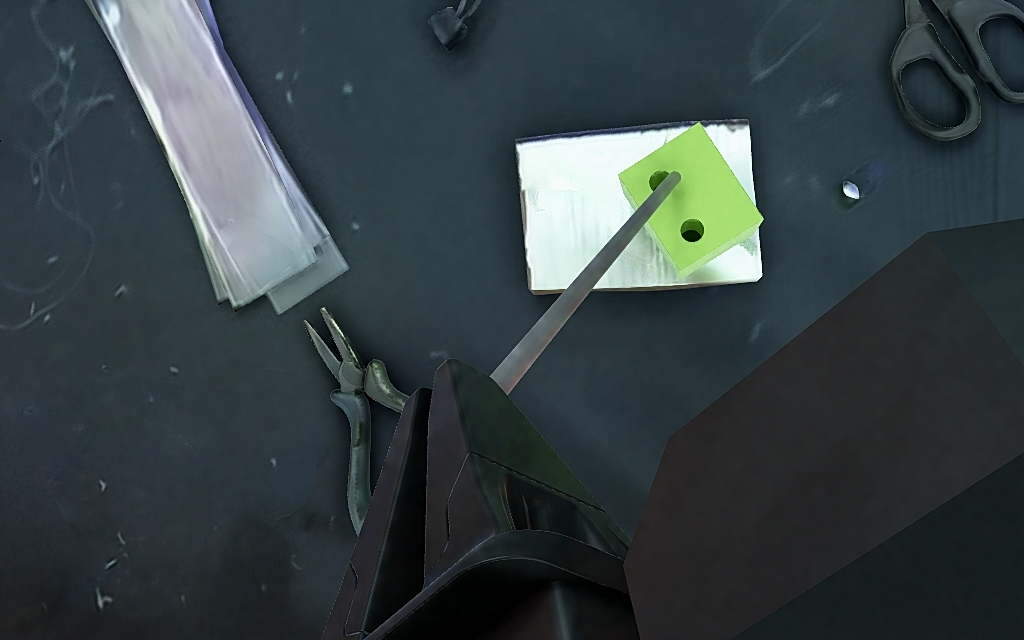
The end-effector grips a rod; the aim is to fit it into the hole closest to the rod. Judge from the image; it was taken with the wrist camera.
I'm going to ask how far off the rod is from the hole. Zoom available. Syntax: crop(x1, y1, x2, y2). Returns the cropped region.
crop(620, 110, 720, 210)
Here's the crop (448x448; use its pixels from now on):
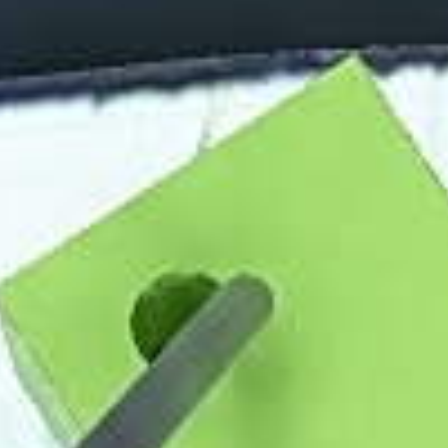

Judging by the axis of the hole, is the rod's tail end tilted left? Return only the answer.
yes

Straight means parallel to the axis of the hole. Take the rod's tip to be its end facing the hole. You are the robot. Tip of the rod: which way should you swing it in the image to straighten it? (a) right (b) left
b

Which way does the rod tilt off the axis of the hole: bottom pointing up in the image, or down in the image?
up

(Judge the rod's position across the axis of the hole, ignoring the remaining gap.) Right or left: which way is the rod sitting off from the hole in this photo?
right

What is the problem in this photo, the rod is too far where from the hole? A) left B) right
B

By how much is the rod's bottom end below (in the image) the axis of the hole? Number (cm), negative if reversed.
-0.11

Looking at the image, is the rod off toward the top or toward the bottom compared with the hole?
It's off toward the top of the image.

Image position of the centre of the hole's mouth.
[184, 323]

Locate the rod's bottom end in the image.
[245, 303]

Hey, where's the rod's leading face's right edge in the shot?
[275, 303]

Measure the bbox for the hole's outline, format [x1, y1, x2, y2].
[130, 270, 237, 377]

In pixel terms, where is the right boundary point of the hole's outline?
[238, 322]

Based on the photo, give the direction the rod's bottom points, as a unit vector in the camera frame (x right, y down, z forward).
[0.32, -0.33, 0.89]

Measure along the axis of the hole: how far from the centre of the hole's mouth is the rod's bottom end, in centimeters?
Hard to tell when looking along the axis: probably 0.00 to 2.00 cm. A look from the side would settle it.

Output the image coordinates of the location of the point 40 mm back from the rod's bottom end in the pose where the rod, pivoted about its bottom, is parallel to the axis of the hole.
[246, 204]

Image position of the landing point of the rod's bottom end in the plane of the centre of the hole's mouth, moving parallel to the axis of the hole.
[245, 309]
